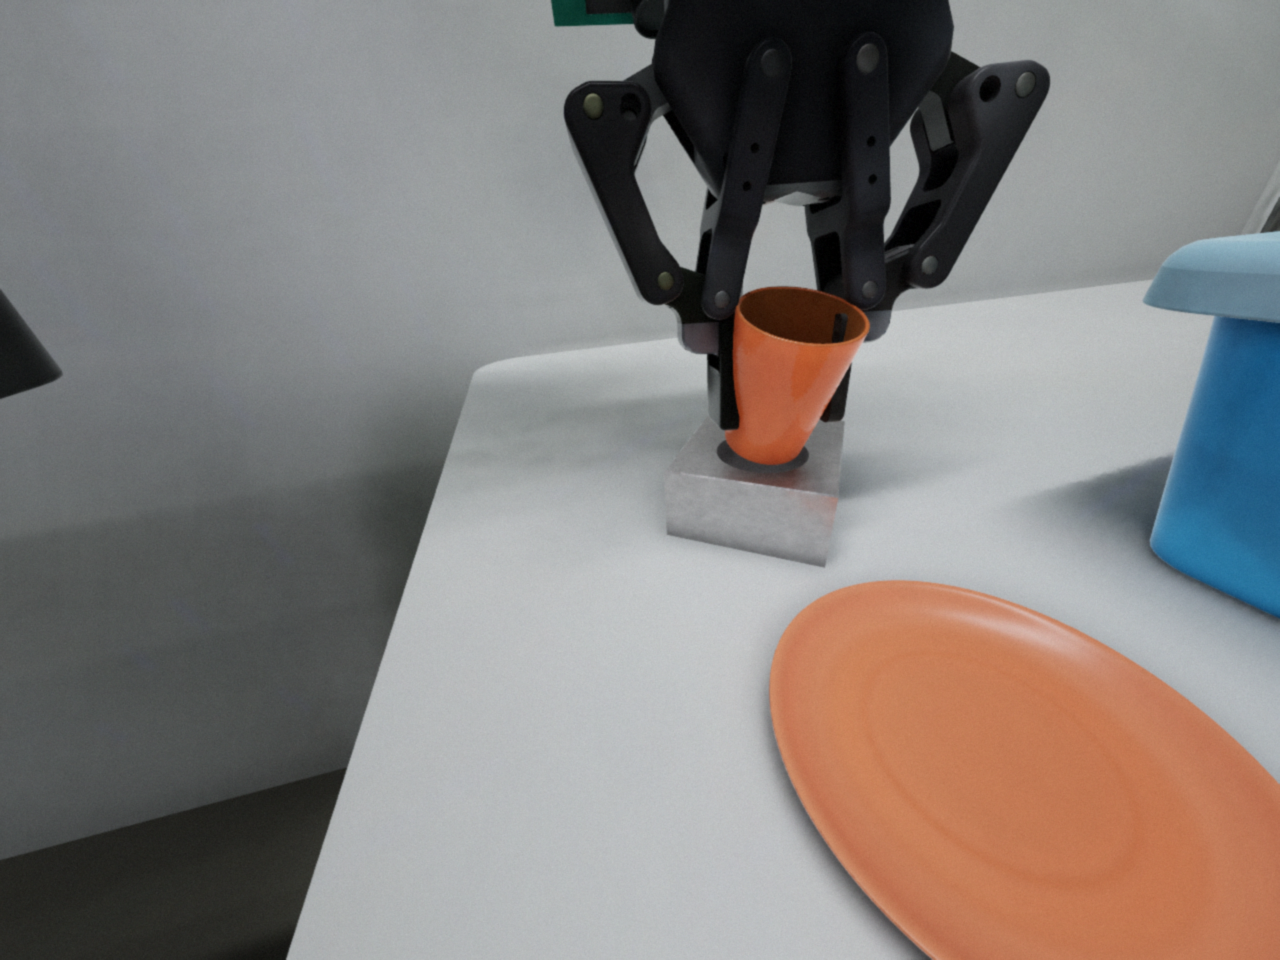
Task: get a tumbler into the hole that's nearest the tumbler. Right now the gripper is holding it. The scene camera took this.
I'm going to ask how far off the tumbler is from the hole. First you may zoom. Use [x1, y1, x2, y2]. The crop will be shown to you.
[620, 230, 920, 530]
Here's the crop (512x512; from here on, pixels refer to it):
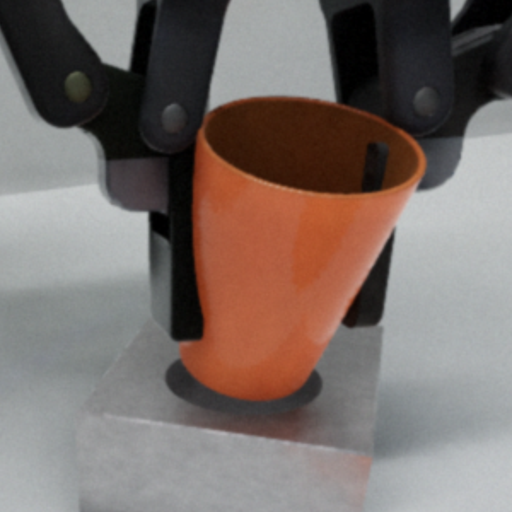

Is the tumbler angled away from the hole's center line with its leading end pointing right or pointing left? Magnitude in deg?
9.5° left

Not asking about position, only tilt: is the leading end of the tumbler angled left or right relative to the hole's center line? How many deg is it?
9.5° left

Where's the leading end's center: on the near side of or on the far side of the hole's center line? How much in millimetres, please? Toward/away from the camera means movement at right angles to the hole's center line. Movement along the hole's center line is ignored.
2.9 mm to the near side

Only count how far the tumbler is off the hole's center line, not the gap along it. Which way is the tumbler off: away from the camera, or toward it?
toward

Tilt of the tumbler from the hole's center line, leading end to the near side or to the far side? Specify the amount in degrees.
14.3° to the far side

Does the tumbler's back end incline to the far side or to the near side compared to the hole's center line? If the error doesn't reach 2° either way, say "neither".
Near side
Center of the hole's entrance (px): (241, 378)
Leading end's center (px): (243, 357)
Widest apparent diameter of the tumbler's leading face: 133 px
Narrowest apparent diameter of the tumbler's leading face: 81 px
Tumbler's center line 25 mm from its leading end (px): (270, 267)
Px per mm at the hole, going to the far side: 1.8
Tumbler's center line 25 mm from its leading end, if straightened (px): (251, 253)
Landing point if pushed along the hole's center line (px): (241, 383)
